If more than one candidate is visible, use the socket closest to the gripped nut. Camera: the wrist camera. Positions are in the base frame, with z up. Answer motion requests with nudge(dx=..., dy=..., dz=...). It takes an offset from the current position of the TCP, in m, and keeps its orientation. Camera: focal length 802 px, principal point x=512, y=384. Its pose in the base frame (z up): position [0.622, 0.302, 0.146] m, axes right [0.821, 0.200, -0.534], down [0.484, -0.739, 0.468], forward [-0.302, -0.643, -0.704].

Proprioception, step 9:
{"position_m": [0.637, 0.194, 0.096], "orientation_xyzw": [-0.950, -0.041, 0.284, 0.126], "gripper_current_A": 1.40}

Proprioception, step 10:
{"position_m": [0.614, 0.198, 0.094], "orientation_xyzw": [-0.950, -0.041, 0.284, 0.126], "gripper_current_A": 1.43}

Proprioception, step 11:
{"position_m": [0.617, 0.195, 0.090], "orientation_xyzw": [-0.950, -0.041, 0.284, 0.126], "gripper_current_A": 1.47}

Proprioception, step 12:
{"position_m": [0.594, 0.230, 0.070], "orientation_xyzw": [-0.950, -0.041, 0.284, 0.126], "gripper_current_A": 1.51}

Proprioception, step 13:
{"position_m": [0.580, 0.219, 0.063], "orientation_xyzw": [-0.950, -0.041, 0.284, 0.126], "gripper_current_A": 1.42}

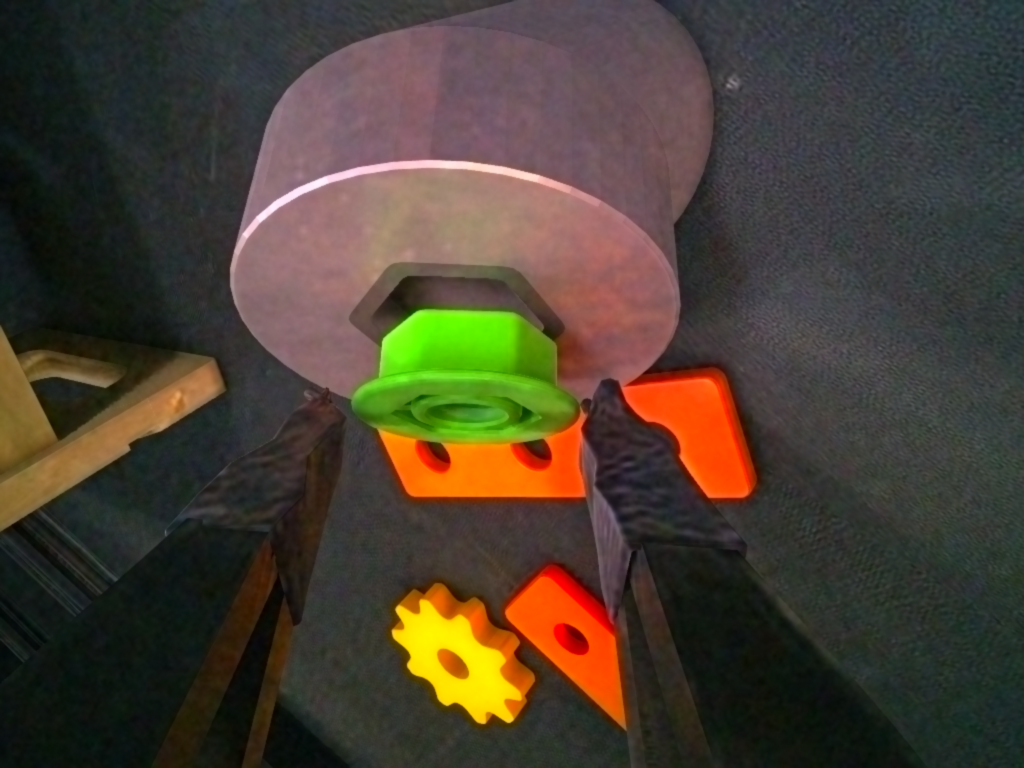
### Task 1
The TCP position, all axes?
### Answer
[0.580, 0.219, 0.063]
